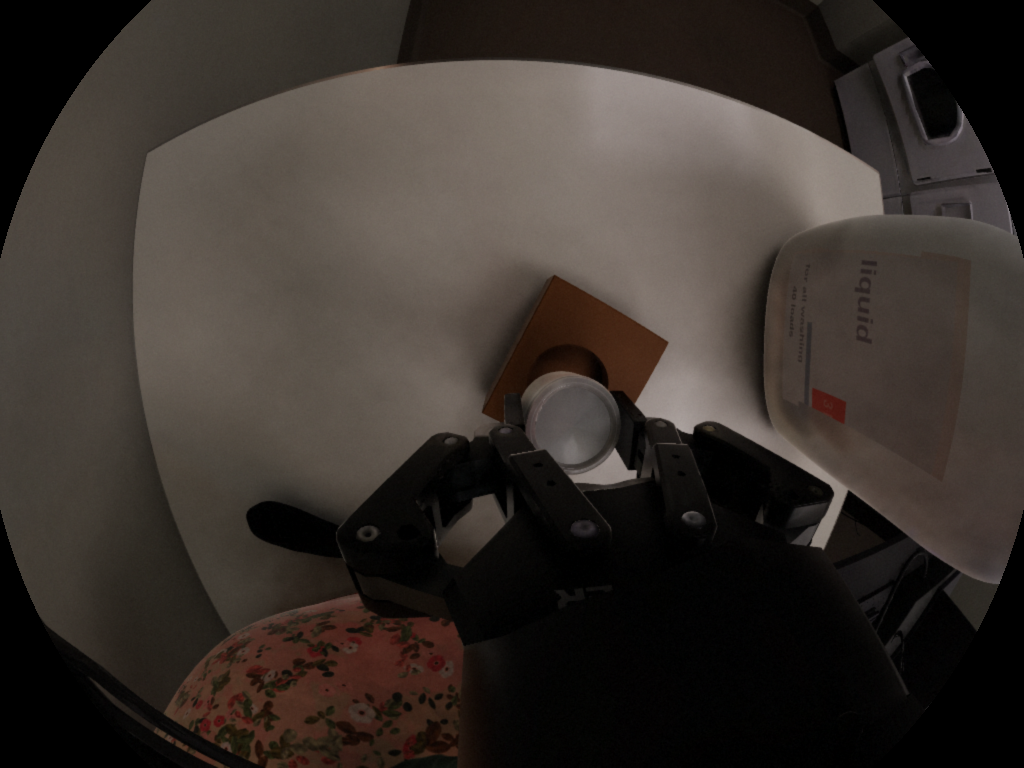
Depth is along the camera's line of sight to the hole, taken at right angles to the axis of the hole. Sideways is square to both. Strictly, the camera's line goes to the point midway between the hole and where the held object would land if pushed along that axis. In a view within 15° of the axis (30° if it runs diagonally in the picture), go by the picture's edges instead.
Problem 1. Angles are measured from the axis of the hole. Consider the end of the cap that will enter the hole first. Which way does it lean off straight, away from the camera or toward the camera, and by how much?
Away from the camera, 5.6°
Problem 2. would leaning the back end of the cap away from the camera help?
yes
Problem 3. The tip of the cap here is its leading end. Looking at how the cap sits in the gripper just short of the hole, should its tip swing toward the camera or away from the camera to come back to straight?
Its tip should swing 5.6° toward the camera.
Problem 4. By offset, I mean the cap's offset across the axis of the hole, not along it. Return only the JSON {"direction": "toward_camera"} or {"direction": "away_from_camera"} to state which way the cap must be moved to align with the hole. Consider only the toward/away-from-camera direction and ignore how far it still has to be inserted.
{"direction": "toward_camera"}
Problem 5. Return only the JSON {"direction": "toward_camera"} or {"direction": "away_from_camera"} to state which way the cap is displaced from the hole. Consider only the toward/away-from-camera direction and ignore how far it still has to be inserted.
{"direction": "away_from_camera"}
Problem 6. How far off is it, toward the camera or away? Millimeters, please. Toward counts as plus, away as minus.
-5.4 mm
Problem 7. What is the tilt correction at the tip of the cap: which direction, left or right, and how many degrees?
Right, 3.8°
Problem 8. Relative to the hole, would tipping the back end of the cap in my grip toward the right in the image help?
No
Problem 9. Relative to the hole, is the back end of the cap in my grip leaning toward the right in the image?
Yes
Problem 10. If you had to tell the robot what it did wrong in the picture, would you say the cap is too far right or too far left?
I'd say it's too far left.
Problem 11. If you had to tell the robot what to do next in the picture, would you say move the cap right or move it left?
I'd say move it right.
